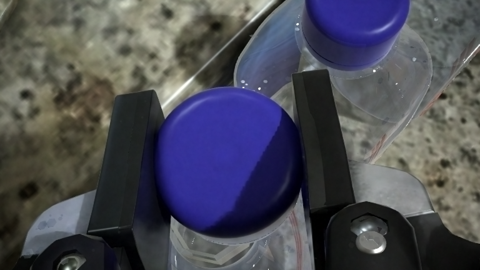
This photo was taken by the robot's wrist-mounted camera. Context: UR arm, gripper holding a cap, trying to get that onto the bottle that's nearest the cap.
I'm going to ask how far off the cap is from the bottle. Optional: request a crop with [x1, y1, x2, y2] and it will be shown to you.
[60, 20, 310, 270]
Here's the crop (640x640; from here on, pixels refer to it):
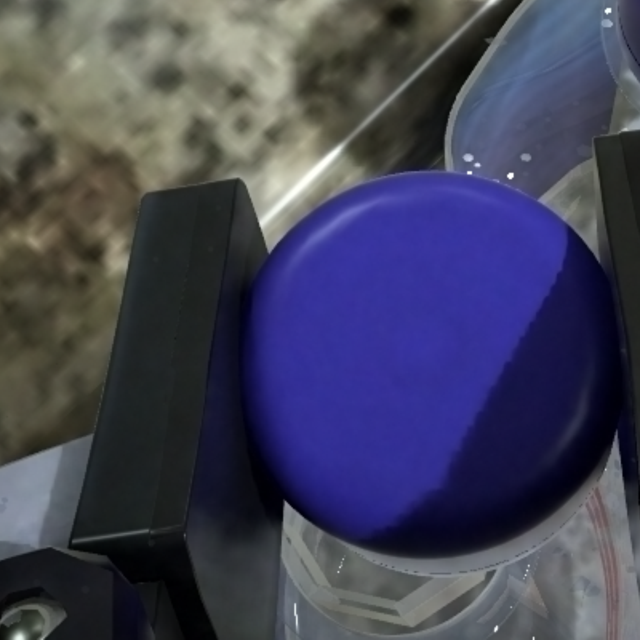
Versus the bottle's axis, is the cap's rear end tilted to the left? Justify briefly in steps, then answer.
Bottom at [444, 403]
20 mm back along its center line: [424, 349]
If it were straight, that would be at [432, 345]
The difference has a component of 8.3 px to the left
At about 13.94 px/mm, that's 8.3 / 13.94 = 0.6 mm
Its rear end leans asin(0.6 / 20) = 2° that way, so its bottom points to the right
Answer: yes
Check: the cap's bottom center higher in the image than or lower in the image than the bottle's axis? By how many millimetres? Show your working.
Bottom at [444, 403], bottle at [380, 493]
Gap along the axis ≈ 20.6 mm
Pushed straight on, it lands at [453, 446]
Its miss has a component of 47.4 px toward the top of the picture
Scale that way ≈ 10.09 px/mm
Offset = 47.4 / 10.09 = 4.7 mm
Answer: 4.7 mm higher
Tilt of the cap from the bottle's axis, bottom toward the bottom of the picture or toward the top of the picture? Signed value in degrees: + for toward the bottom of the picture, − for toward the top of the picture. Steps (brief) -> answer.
Bottom at [444, 403]
20 mm back along its center line: [424, 349]
If it were straight, that would be at [432, 345]
The difference has a component of 4.0 px toward the bottom of the picture
At about 13.54 px/mm, that's 4.0 / 13.54 = 0.3 mm
Its rear end leans asin(0.3 / 20) = 1° that way, so its bottom points toward the top of the picture
Answer: -1
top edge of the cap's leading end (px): [445, 239]
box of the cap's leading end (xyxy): [274, 239, 617, 577]
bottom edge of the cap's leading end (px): [444, 577]
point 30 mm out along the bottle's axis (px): [347, 437]
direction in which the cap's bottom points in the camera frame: [0.06, 0.27, 0.96]
